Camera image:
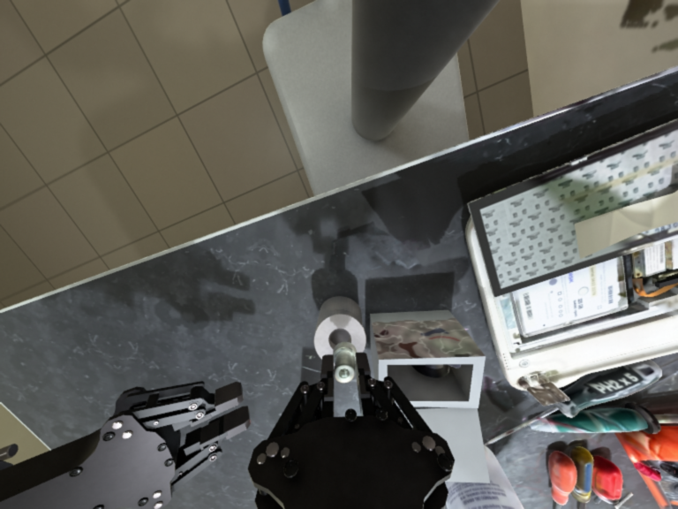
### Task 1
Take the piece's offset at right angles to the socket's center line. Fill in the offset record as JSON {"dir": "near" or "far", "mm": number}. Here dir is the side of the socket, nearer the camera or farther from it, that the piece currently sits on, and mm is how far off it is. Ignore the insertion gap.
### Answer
{"dir": "far", "mm": 3.0}
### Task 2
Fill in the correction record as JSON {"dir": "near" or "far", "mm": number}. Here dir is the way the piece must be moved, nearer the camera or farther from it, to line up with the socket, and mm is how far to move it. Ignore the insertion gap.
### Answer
{"dir": "near", "mm": 3.0}
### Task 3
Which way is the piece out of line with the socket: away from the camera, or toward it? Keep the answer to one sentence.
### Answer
It is out of line away from the camera.
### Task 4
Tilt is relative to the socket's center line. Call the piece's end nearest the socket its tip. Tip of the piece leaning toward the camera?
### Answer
Yes
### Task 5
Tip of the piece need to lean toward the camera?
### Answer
No
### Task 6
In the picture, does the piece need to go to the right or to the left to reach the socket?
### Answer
It needs to go to the left.
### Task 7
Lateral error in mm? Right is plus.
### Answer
2.5 mm
